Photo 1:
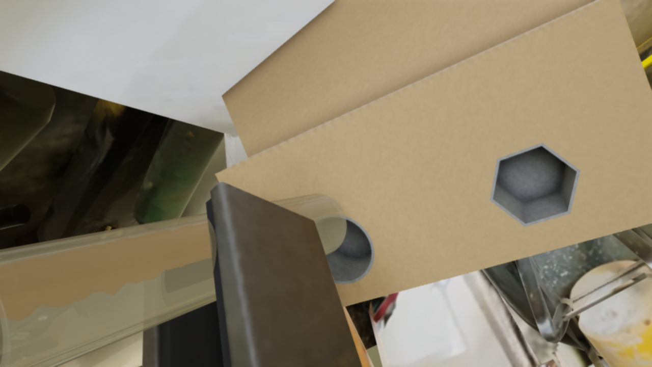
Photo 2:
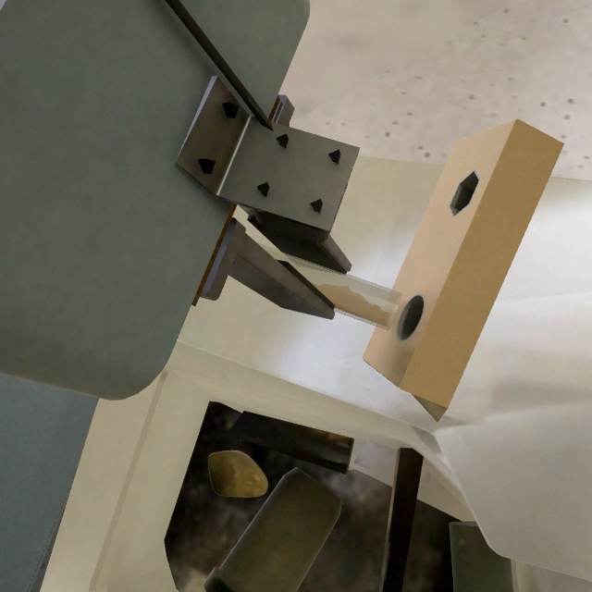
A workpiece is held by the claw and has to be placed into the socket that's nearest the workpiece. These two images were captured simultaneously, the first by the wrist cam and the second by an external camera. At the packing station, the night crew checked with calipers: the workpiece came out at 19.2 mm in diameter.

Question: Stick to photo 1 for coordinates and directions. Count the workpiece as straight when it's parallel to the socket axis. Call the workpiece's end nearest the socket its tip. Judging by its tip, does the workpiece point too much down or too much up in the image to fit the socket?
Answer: down
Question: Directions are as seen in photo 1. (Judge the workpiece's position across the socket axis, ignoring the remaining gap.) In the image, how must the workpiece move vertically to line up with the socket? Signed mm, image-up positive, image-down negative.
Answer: -9.6 mm
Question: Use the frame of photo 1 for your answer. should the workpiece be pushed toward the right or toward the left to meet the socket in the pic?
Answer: toward the right
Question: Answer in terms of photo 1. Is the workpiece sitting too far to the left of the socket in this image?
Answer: Yes
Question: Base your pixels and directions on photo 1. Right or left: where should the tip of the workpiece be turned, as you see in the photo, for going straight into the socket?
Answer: left
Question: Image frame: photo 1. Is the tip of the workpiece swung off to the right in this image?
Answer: Yes.
